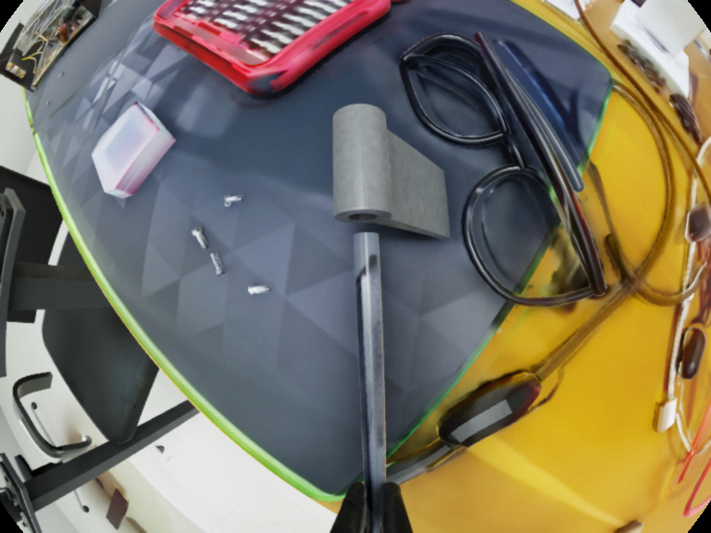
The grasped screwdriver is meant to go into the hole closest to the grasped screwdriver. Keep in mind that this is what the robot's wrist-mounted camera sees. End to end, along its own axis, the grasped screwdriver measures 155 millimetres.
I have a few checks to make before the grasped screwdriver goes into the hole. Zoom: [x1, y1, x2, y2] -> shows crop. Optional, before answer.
[290, 190, 430, 330]
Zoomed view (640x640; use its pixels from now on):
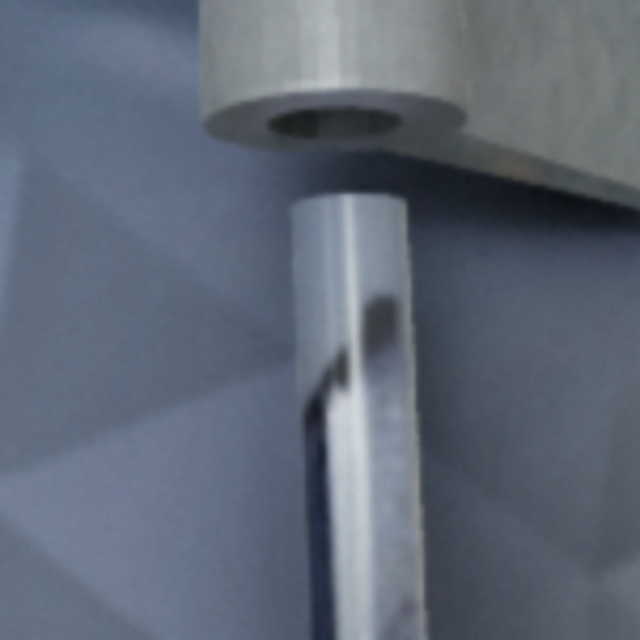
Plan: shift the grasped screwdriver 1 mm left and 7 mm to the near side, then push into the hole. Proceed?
Yes. It's already straight, so go ahead.
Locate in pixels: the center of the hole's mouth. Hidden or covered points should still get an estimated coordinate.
(335, 123)
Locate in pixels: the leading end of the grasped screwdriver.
(348, 204)
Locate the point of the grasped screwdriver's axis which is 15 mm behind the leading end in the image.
(359, 443)
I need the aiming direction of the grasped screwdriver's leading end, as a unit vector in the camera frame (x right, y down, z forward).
[-0.04, -1.00, 0.08]
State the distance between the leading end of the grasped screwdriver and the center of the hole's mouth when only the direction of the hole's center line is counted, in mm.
4
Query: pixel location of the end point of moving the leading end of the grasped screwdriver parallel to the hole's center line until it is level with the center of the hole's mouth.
(346, 148)
